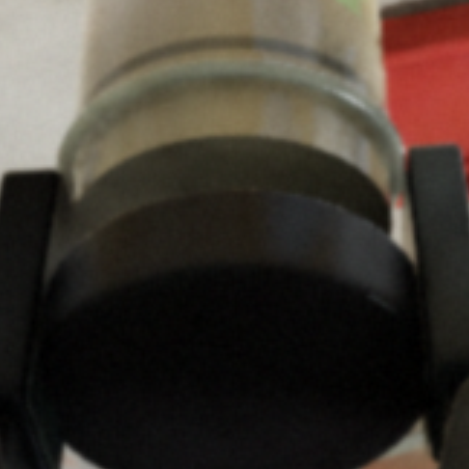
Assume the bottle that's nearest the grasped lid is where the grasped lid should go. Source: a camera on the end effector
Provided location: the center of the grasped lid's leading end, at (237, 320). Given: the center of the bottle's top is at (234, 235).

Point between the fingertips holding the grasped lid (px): (238, 194)
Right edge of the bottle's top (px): (393, 232)
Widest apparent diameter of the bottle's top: 320 px
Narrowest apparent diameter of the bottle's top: 181 px
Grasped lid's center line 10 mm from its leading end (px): (237, 384)
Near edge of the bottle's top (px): (233, 134)
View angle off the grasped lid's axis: 52°
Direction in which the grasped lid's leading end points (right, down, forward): [-0.06, -0.66, 0.75]
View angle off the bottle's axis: 56°
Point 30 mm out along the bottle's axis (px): (235, 434)
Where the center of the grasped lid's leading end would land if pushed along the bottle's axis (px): (236, 223)
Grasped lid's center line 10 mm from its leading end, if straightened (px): (238, 390)
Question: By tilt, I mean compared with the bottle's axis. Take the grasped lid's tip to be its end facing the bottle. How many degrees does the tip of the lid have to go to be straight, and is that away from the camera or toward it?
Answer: 8°, toward the camera
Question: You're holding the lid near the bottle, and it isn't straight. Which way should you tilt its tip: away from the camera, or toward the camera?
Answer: toward
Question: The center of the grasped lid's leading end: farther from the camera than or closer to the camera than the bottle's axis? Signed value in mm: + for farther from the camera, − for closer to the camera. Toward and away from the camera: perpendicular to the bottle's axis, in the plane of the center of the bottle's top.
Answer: -2.9
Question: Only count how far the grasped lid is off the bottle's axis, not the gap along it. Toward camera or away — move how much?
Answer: 2.9 mm away from the camera.
